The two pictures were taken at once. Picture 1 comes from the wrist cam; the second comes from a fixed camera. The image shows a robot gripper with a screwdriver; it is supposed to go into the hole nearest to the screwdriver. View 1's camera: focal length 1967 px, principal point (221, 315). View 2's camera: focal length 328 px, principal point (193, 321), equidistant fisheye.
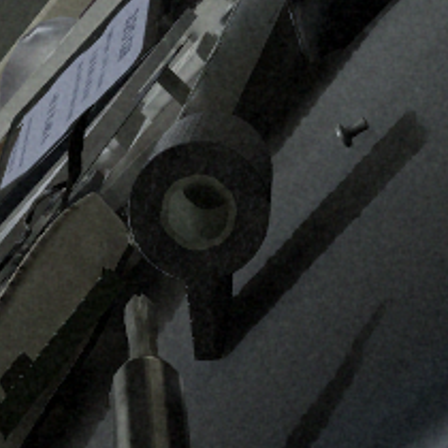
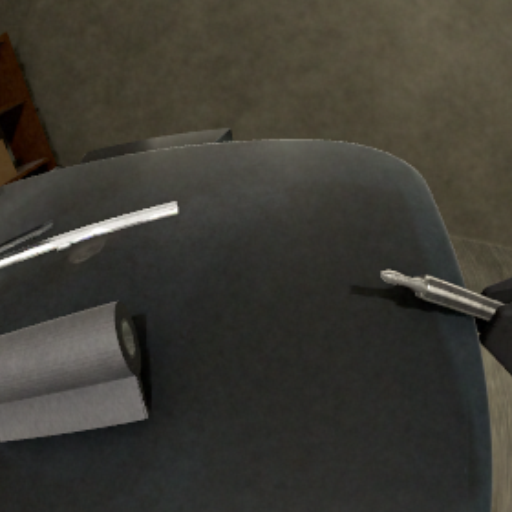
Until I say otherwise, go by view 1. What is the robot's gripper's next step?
Tilt the screwdriver's rear end 6° left and 24° toward the top of the picture, pivoting on its leading end. Shift the screwdriver 3 mm right. Then slide it straight in.
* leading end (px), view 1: (139, 298)
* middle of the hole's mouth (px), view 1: (198, 212)
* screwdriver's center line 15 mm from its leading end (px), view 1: (146, 387)
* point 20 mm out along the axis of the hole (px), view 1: (191, 234)
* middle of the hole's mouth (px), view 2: (128, 338)
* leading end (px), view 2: (380, 273)
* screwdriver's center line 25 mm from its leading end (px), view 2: (447, 294)
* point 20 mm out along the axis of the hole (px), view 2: (207, 318)
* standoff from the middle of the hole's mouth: 65 mm
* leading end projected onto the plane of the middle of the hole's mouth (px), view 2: (125, 337)
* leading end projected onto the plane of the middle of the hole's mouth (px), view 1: (175, 211)
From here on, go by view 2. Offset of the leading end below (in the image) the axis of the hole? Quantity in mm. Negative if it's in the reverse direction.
0
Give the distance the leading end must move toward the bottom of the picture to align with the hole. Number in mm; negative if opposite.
0
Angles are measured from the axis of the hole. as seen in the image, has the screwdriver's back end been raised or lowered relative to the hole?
it's been lowered.
